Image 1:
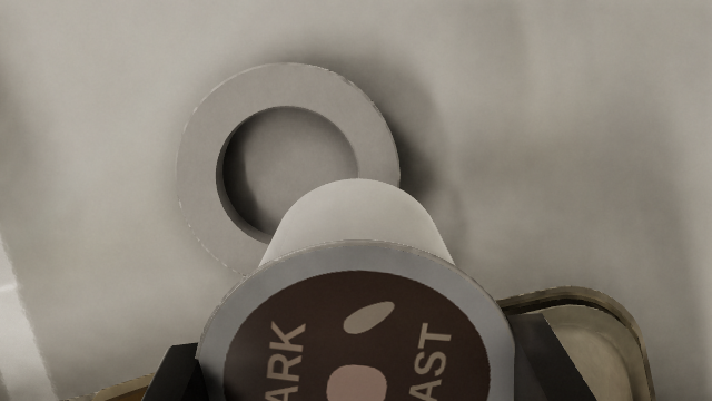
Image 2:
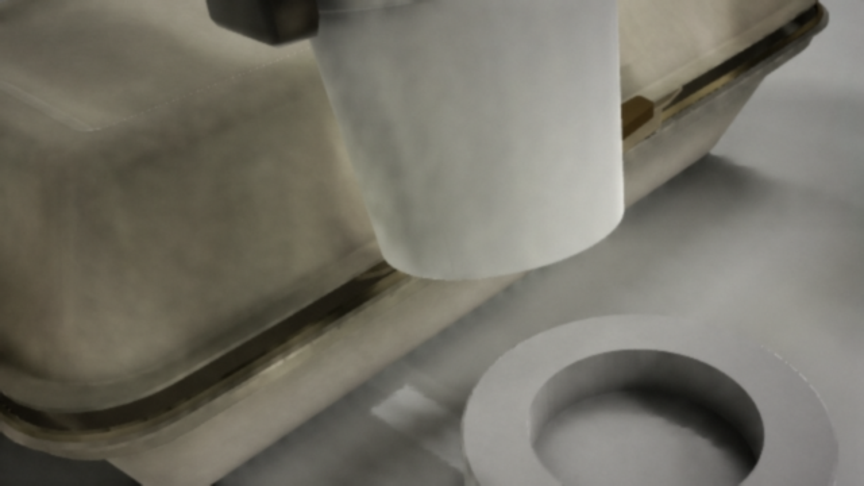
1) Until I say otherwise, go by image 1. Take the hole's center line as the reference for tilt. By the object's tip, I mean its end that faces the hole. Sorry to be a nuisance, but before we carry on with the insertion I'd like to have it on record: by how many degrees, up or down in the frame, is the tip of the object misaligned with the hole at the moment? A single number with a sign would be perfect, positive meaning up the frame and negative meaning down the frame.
+13°
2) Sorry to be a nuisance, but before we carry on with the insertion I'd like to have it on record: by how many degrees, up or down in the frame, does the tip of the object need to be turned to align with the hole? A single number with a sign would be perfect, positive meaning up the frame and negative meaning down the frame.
-13°
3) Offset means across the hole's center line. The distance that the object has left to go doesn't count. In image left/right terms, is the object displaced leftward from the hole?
No
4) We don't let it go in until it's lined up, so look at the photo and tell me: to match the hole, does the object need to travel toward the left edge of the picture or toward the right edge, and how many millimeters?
Toward the left edge, 19 mm
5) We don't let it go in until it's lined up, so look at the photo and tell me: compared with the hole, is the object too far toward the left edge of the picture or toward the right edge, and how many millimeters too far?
Toward the right edge, 19 mm
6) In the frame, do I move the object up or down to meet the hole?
up
